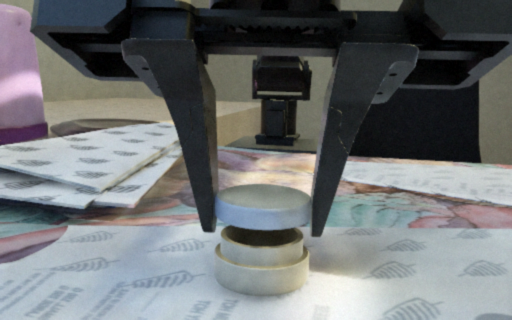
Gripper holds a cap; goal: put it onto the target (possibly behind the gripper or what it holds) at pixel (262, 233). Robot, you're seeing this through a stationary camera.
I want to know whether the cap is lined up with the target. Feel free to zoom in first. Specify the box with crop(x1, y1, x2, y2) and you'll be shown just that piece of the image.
crop(160, 150, 320, 310)
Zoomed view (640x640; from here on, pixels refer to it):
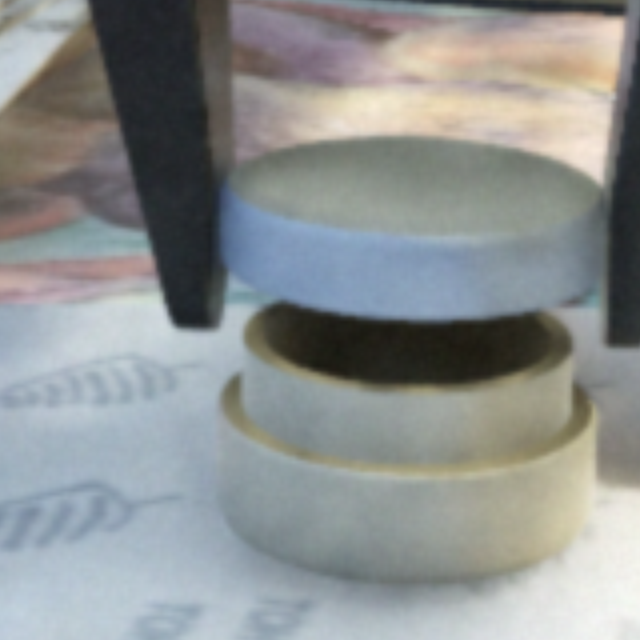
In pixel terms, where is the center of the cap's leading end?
(411,258)
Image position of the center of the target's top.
(408,333)
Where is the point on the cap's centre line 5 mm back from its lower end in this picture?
(413,211)
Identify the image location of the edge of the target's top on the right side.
(574,339)
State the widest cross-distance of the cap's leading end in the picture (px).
384 px
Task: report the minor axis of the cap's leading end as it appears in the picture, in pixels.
115 px
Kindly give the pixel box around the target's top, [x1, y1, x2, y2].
[242, 283, 573, 394]
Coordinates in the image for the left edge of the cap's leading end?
(220,251)
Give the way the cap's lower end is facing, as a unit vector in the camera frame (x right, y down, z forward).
[-0.03, 0.98, 0.18]
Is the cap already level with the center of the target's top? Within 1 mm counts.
no
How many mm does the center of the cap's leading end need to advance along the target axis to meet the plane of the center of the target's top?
7.1 mm
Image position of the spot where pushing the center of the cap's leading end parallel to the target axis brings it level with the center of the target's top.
(410,324)
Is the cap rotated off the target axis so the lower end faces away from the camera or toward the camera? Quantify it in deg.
away, 1°
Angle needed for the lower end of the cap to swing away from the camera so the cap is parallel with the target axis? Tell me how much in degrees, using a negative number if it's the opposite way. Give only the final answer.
-1
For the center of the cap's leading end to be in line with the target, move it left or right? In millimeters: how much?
left, 0.2 mm
